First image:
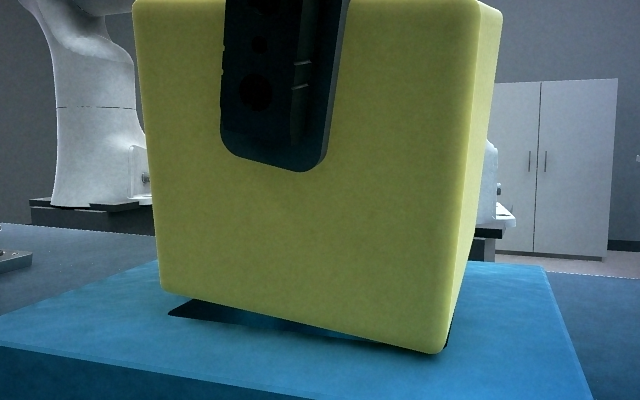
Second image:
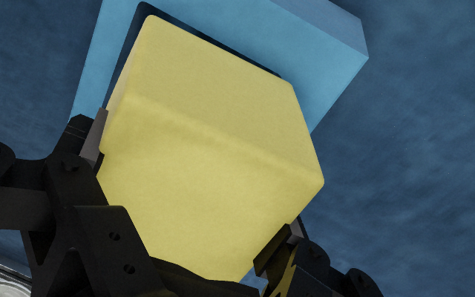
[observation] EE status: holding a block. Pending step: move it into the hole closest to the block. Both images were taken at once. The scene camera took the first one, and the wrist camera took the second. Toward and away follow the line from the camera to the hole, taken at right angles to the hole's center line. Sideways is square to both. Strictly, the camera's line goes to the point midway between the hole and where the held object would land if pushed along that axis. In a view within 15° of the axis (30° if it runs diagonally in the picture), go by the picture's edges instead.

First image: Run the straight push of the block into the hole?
No. Tilt the block's tail end 12.2° to the far side, pivoting on its leading end. Roll it 2.5° counterclockwise, as seen from its tail end. Shift the block 5.9 mm to the far side. Then push it straight in.
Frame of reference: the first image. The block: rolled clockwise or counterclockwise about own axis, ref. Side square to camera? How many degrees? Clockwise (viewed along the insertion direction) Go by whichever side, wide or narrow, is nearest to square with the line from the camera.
18.9° clockwise
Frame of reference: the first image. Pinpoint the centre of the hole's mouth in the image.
(335, 288)
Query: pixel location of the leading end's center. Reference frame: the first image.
(336, 261)
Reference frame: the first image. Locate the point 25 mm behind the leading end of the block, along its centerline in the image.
(339, 178)
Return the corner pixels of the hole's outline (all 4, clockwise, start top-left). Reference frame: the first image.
(162, 315), (275, 254), (464, 269), (445, 351)
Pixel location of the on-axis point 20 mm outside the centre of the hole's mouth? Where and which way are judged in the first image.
(335, 223)
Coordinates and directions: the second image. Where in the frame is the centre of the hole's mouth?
(183, 98)
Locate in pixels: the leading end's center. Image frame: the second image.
(190, 111)
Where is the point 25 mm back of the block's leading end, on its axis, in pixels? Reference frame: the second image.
(187, 141)
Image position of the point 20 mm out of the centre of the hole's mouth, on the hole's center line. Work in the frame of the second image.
(172, 119)
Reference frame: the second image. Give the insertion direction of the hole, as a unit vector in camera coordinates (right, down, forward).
[0.16, -0.58, 0.80]
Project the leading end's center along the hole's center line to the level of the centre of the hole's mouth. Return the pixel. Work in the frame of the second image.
(195, 101)
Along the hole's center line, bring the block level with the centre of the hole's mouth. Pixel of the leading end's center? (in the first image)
(336, 294)
